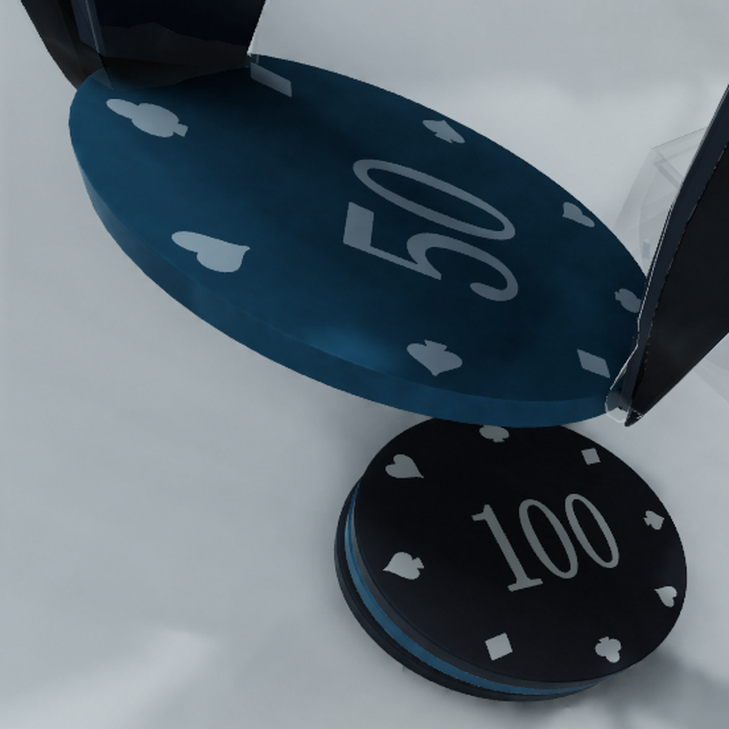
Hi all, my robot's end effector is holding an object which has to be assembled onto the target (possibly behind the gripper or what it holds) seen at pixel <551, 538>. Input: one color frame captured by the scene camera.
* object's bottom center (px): (437, 260)
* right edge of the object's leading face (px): (651, 368)
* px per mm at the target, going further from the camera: 6.4
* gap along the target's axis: 0.0239 m
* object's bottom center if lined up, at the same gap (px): (632, 426)
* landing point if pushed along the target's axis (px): (391, 422)
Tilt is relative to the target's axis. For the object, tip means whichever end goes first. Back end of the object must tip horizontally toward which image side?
Right
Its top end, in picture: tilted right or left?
left
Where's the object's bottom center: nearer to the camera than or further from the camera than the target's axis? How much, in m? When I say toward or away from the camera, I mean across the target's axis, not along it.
further, 0.0063 m
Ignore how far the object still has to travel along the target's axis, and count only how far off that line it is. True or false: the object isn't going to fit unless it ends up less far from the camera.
True
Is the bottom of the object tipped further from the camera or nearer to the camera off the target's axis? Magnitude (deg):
nearer, 3.3°
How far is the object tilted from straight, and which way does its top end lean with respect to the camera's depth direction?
3.3 degrees, top end away from the camera
